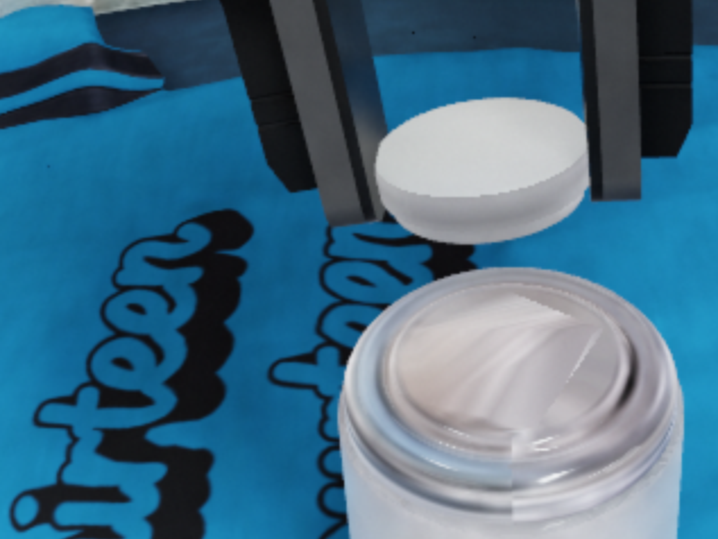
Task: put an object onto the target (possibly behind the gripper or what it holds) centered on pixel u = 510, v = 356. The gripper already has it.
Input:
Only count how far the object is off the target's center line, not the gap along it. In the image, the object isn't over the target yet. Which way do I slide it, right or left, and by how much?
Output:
Right, 2.7 mm
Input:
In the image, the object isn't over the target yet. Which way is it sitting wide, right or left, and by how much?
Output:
Left, 2.7 mm
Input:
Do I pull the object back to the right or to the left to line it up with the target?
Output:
right
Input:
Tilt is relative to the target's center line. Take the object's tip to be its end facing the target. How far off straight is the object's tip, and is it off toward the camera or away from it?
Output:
4.4°, toward the camera
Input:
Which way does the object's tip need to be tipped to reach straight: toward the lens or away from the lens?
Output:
Away from the lens, by 4.4°.
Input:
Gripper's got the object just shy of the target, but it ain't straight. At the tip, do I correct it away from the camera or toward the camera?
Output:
Away
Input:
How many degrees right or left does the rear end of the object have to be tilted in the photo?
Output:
5.1° right.
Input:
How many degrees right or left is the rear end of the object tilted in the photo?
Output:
5.1° left.
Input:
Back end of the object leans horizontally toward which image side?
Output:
Left
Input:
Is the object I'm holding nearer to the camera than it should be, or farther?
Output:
It's farther than it should be.
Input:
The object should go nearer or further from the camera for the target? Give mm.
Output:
Nearer, 1.6 mm.
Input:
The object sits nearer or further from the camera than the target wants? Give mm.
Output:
Further, 1.6 mm.
